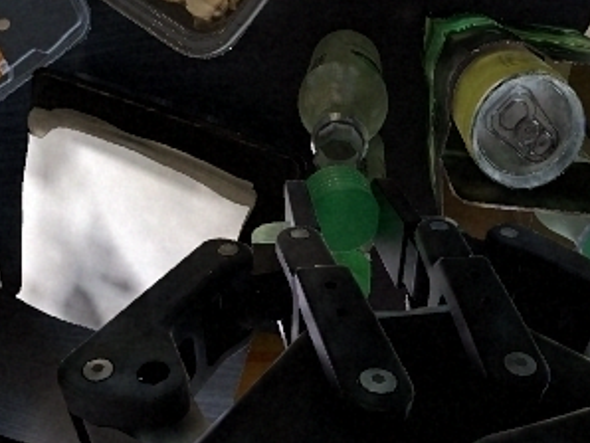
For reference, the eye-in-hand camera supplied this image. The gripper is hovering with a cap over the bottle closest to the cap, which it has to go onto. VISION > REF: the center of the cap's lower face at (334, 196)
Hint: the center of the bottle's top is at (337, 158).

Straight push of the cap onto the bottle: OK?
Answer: Not yet. Tilt the cap's back end 13.0° left, pivoting on its leading end. Then slide it straight on.
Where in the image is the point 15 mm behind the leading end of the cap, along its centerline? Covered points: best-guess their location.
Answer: (342, 218)
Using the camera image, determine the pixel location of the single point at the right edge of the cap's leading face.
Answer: (368, 196)
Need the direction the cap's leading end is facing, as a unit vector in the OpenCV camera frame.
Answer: [-0.01, -0.46, 0.89]
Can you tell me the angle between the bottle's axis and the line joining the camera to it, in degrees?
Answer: 25.2°
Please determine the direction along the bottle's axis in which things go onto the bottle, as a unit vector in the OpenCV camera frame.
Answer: [0.21, -0.47, 0.86]
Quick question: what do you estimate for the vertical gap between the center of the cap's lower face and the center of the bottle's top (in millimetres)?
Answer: 30.9 mm
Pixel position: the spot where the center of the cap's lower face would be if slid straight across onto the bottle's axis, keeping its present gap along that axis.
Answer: (333, 195)
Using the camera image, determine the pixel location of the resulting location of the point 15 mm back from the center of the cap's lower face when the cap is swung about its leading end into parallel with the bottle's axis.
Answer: (332, 218)
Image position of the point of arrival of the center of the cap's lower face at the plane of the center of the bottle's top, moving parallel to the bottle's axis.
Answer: (338, 159)
